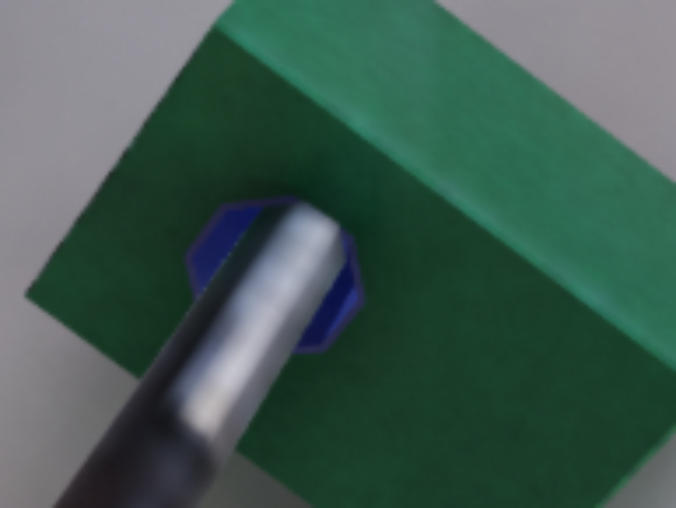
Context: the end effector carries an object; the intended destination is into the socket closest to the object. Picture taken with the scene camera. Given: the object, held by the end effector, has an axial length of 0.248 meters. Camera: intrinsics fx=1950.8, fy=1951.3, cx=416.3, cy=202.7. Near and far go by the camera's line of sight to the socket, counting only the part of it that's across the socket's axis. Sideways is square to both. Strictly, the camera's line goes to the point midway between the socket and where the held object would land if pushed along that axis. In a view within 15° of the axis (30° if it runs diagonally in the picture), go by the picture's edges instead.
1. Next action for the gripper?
Shift the object 4 mm further from the camera. Then slide it straight in.
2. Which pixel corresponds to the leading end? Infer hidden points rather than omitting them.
[295, 245]
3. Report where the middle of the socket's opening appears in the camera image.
[274, 278]
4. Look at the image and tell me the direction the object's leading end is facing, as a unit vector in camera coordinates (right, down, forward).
[0.24, -0.43, 0.87]
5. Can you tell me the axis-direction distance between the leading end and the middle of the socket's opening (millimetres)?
1
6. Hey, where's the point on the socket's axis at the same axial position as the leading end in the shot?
[269, 285]
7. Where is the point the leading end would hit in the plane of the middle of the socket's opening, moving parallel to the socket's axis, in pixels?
[299, 238]
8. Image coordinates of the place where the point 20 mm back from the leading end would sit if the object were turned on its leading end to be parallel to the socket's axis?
[210, 378]
